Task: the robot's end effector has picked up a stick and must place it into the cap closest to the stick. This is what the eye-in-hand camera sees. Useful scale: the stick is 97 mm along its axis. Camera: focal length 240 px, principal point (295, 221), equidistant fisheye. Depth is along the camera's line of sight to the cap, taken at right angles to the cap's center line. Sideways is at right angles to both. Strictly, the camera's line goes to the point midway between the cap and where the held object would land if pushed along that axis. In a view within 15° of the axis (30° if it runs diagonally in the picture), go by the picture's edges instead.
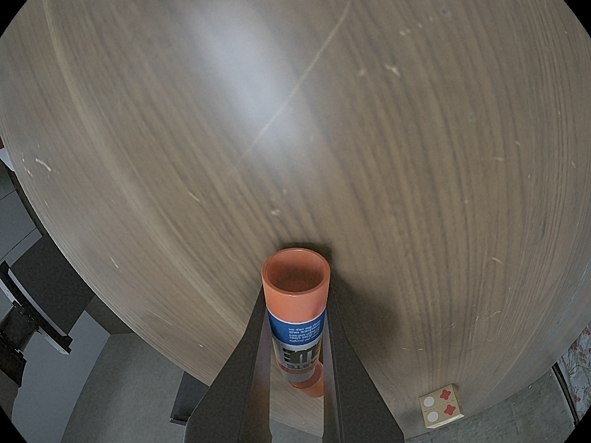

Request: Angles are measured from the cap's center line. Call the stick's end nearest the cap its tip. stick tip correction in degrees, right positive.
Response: 16

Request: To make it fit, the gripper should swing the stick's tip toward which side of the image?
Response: Right

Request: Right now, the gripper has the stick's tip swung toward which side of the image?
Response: Left

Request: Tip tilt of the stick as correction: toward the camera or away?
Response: As correction, the tip should be tilted 19° toward the camera.

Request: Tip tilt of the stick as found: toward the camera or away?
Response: As found, the tip is tilted 19° away from the camera.

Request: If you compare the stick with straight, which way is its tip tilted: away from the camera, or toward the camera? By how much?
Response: Away from the camera, 19 degrees
